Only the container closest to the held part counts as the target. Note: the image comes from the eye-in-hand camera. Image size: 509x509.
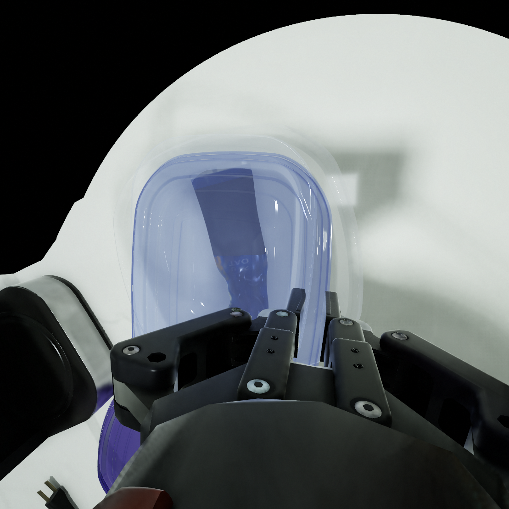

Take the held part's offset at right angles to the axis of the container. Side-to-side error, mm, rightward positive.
7.0 mm

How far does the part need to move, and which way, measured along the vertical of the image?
14.2 mm toward the top

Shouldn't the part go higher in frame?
Yes

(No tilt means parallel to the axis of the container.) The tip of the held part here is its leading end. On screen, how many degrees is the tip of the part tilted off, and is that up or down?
4°, down

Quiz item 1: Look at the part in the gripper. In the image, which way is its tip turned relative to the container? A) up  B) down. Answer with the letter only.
B

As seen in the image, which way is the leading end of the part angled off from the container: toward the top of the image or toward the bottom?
bottom

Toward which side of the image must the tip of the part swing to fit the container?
Left
